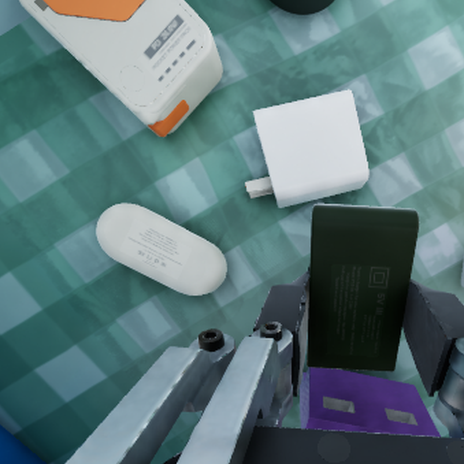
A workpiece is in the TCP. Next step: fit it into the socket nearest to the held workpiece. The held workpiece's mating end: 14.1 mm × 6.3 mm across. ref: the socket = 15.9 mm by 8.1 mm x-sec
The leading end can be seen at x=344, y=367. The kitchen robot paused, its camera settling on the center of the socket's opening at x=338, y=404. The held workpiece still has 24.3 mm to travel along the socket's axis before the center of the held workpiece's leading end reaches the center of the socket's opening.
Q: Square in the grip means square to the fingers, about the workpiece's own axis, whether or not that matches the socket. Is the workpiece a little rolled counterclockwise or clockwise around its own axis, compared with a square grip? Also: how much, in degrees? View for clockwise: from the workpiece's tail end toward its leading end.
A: Counterclockwise, 1°
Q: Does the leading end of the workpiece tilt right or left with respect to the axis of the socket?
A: Right
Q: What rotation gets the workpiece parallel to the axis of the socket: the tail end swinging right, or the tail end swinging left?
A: Right
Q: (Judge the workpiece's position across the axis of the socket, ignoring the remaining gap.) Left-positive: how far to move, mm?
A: -4.3 mm
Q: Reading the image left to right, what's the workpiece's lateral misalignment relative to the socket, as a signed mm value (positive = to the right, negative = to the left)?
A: -4.3 mm
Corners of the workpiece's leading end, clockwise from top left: x=330, y=363, x=356, y=364, x=358, y=371, x=330, y=369
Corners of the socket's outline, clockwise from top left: x=324, y=397, x=351, y=402, x=353, y=412, x=325, y=407
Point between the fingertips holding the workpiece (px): x=352, y=275
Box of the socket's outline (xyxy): [324, 397, 353, 412]
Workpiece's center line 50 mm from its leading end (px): x=352, y=274
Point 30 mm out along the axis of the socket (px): x=355, y=360
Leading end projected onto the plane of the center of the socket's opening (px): x=331, y=402
